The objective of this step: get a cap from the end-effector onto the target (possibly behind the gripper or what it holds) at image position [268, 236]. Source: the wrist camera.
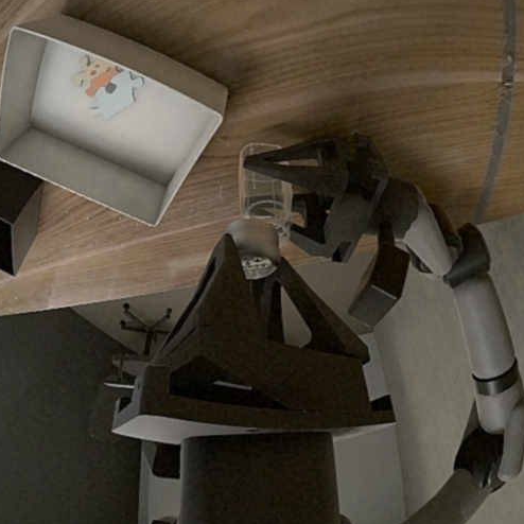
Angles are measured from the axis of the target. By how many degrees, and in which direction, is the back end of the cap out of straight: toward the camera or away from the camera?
2.7°, away from the camera
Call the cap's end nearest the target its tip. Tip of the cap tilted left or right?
Right
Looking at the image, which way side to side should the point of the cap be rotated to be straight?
Left
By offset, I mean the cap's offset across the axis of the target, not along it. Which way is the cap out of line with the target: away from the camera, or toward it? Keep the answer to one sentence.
It is out of line toward the camera.
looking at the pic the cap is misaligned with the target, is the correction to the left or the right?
to the right
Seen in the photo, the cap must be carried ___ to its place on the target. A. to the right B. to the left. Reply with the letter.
A
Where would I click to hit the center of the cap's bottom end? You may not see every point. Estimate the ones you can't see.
(250, 237)
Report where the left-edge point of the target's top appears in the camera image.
(246, 237)
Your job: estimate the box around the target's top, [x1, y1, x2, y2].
[246, 221, 290, 250]
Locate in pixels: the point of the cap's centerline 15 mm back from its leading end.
(250, 257)
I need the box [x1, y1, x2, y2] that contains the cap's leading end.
[222, 217, 278, 254]
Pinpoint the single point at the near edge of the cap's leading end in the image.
(249, 217)
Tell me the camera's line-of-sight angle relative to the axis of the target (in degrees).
46.9
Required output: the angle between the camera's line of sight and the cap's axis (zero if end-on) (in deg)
49.7
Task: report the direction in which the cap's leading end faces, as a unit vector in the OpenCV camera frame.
[0.04, -0.79, 0.62]
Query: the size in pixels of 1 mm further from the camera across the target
1.0
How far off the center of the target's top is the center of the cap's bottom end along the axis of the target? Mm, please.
18.0 mm
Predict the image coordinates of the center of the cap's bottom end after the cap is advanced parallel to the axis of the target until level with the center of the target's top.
(250, 216)
